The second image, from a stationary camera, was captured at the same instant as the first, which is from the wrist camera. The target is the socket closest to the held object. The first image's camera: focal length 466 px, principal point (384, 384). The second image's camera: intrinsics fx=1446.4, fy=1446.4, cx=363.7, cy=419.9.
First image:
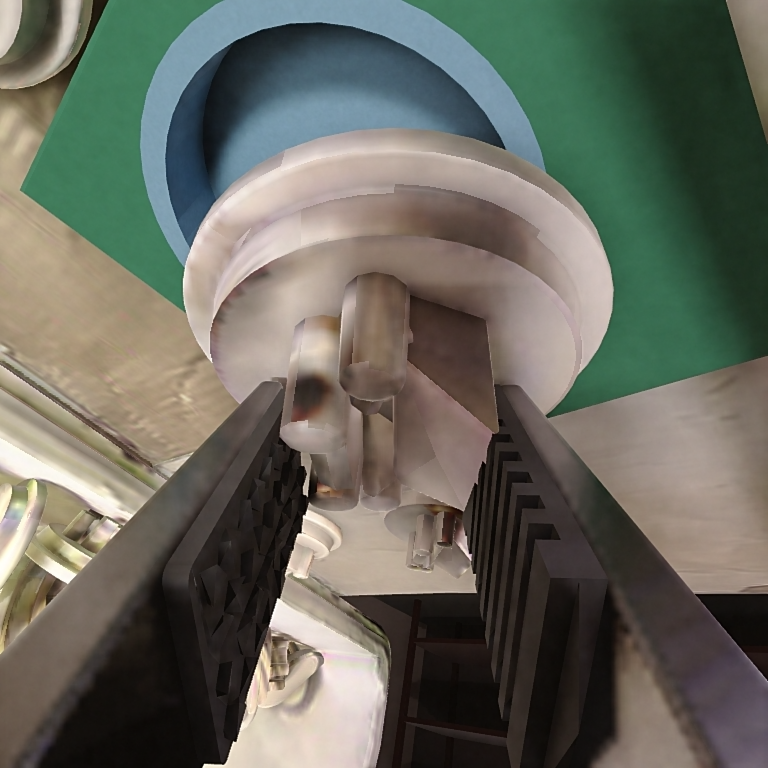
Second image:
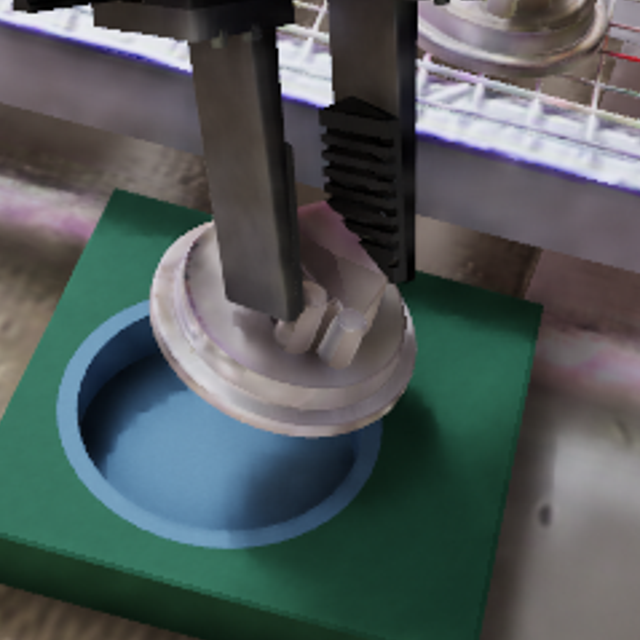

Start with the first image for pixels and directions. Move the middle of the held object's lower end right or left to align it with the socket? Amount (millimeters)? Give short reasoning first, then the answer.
Leading end at (395, 323), socket at (339, 238)
Gap along the axis ≈ 23.4 mm
Pushed straight in, it lands at (414, 245)
Its miss has a component of 72.9 px right
Scale that way ≈ 4.89 px/mm
Offset = 72.9 / 4.89 = 14.9 mm
Answer: 14.9 mm left
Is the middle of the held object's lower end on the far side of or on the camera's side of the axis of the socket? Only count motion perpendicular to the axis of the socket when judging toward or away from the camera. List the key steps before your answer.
The first image: leading end at (395, 323), socket at (339, 238)
The second image: leading end at (283, 327), socket at (222, 410)
Let g be the gap along the axis, d the offset away from the first image's camera, and s the offset to the right in the first image
s ≈ 14.9 mm
In the first image it looks 8.8 mm out along the axis: 0.6 g + 0.79 d - 0.1 s = 8.8
In the second image it looks 22.2 mm out along the axis: 0.61 g - 0.73 d + 0.3 s = 22.2
Solving: g = 23.4 mm, d = -4.7 mm
Answer: camera's side
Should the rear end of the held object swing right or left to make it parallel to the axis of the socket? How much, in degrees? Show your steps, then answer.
Leading end at (395, 323)
20 mm back along its center line: (391, 425)
If it were straight, that would be at (372, 417)
The difference has a component of 22.0 px right
At about 6.74 px/mm, that's 22.0 / 6.74 = 3.3 mm
Its rear end leans asin(3.3 / 20) = 9° that way, so its leading end points left
Answer: 9° left
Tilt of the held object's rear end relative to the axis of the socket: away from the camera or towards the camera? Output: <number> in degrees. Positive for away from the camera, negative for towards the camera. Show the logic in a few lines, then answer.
Leading end at (395, 323)
20 mm back along its center line: (391, 425)
If it were straight, that would be at (372, 417)
The difference has a component of 3.5 px away from the camera
At about 3.91 px/mm, that's 3.5 / 3.91 = 0.9 mm
Its rear end leans asin(0.9 / 20) = 3° that way, so its leading end points towards the camera
Answer: 3
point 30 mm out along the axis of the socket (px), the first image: (296, 339)
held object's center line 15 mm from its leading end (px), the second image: (300, 288)
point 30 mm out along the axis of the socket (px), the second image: (232, 334)
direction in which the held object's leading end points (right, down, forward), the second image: [-0.32, 0.59, 0.74]
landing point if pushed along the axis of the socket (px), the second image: (272, 386)
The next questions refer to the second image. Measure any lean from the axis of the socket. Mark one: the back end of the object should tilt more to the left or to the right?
left
